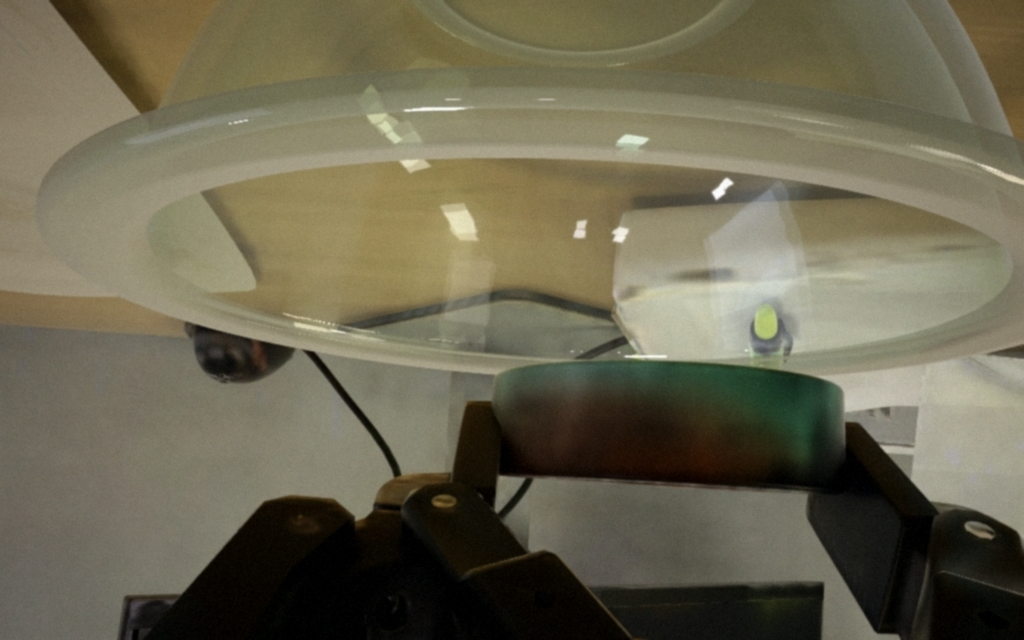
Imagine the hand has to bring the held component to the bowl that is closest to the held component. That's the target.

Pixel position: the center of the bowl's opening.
(562, 321)
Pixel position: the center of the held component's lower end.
(662, 385)
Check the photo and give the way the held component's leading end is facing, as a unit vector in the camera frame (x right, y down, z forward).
[0.06, -0.98, 0.20]
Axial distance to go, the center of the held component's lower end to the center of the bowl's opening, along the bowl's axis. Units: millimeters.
10.7 mm
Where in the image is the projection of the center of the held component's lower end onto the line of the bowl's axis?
(560, 376)
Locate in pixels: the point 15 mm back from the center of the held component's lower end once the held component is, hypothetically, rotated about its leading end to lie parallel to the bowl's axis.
(660, 463)
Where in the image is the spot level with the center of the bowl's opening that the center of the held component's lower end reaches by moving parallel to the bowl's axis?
(663, 331)
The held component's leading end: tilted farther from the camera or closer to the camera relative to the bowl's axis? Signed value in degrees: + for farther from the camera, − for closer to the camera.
0
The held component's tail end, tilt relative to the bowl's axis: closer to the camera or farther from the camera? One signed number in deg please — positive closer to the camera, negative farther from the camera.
0
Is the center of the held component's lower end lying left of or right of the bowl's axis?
Right
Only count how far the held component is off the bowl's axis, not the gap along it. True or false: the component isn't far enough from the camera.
False
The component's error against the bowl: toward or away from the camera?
Away
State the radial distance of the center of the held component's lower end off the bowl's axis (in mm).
20.6 mm
